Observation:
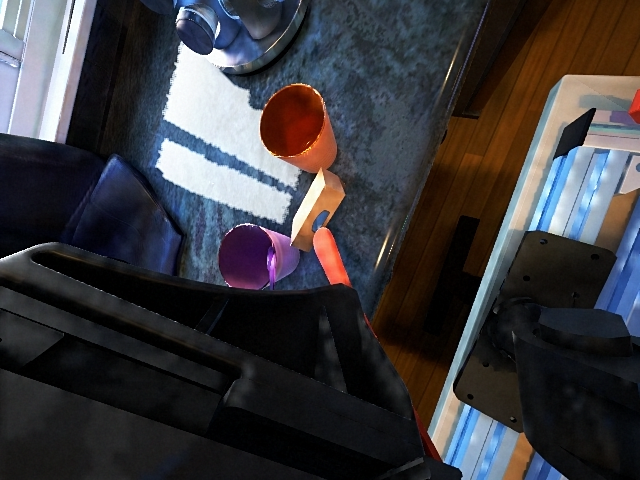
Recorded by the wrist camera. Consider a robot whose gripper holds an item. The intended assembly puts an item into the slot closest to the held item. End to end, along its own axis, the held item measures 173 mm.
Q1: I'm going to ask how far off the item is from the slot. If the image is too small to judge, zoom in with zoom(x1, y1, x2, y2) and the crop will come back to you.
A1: zoom(270, 200, 370, 300)
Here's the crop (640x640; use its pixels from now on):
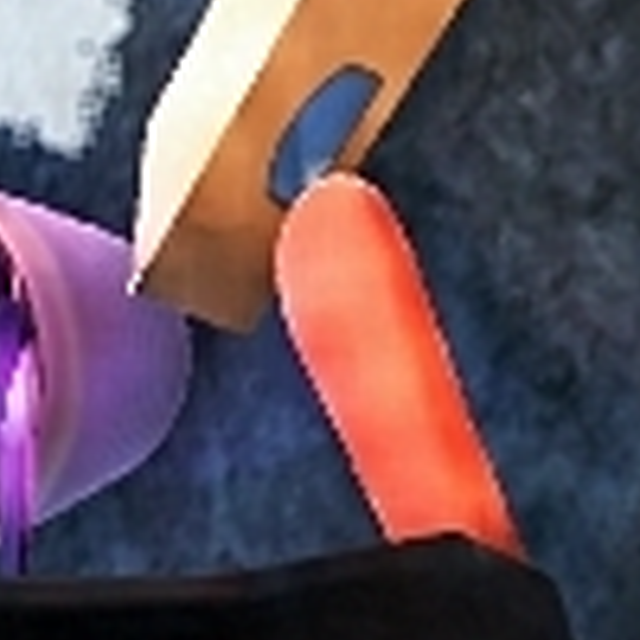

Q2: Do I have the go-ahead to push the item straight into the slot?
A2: Not yet. Swing the item's back end 11° left and 2° closer to the camera, pivoting on its leading end. Move the item 1.8 mm right and 0.7 mm closer to the camera. Then slide it straight in.
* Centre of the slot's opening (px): [316, 137]
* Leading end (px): [310, 211]
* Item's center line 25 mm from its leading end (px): [358, 317]
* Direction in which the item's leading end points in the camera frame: [-0.24, -0.56, 0.79]
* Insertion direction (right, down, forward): [-0.05, -0.55, 0.83]
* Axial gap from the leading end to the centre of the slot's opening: 20.1 mm
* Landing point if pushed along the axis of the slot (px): [304, 142]
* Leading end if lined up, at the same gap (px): [323, 206]
